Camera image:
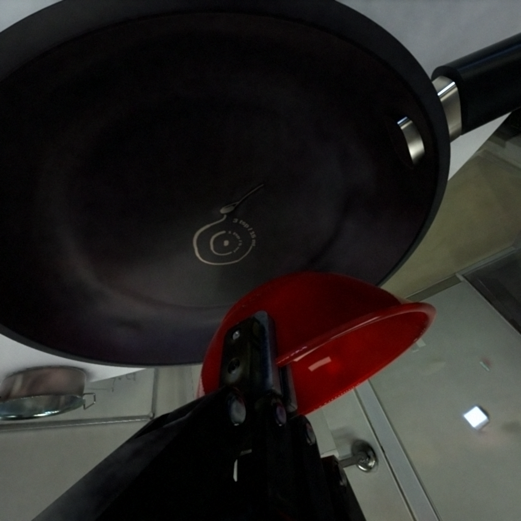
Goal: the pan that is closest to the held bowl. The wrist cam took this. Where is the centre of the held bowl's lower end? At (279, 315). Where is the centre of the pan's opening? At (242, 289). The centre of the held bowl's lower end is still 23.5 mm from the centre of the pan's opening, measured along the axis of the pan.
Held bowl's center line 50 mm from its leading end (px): (313, 380)
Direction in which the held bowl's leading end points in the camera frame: [-0.38, -0.67, 0.64]
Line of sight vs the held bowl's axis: 64°
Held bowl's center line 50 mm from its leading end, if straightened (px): (303, 385)
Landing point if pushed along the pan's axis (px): (270, 290)

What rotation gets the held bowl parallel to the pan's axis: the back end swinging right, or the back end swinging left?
Left

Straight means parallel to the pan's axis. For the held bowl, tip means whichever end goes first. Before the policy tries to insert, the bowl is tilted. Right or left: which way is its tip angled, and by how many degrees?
Left, 8 degrees

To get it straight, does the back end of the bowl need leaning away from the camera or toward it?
Away from the camera

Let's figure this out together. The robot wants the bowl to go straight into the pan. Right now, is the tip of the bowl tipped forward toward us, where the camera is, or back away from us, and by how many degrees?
Back away from us, 3 degrees.

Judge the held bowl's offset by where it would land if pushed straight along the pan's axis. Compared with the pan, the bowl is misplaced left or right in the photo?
Right

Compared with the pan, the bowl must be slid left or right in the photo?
Left

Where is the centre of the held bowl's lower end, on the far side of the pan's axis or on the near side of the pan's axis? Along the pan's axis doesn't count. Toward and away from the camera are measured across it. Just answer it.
Far side

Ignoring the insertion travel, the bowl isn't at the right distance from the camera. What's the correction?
Bring it closer to the camera.
